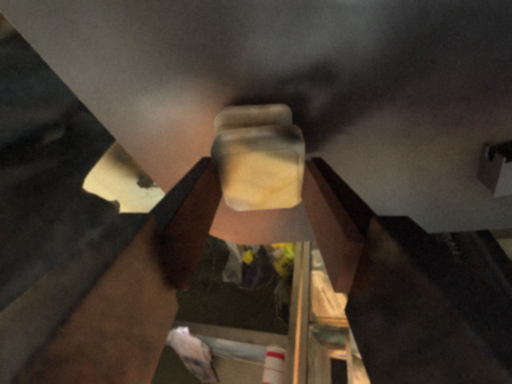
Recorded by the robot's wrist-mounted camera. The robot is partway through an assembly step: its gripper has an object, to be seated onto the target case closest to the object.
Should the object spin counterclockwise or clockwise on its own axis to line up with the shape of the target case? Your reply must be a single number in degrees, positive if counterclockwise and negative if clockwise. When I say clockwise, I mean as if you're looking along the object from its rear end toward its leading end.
-1
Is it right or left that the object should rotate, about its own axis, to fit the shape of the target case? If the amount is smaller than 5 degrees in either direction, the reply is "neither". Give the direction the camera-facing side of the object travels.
neither
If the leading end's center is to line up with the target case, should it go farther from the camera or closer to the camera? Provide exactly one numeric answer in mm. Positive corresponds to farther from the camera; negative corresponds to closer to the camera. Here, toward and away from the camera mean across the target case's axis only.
2.1
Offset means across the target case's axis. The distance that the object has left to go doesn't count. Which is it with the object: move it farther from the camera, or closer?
Move it farther from the camera, 2.1 mm.
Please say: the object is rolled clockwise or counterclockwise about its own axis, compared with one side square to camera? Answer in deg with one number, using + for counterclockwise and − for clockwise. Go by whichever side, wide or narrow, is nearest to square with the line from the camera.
7
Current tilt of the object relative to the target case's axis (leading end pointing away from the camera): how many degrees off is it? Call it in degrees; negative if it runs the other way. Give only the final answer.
4
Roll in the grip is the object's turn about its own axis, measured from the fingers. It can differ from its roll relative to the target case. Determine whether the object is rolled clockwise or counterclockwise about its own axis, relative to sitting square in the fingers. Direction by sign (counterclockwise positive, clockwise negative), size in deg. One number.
7
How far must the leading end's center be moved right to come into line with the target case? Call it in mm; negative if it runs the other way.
-4.8
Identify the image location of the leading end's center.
(260,163)
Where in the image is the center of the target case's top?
(252,153)
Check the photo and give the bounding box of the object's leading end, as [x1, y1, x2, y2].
[211, 120, 301, 195]
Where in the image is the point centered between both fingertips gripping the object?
(261,177)
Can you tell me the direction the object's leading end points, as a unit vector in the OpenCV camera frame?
[0.02, -0.68, 0.73]
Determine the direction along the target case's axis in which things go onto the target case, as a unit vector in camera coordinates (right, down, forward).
[0.19, -0.68, 0.71]
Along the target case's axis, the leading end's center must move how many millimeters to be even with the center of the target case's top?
7.4 mm
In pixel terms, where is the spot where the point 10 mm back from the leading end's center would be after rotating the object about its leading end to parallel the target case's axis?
(256,178)
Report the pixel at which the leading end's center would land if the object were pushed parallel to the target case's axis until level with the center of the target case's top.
(263,153)
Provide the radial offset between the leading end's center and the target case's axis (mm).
5.3 mm
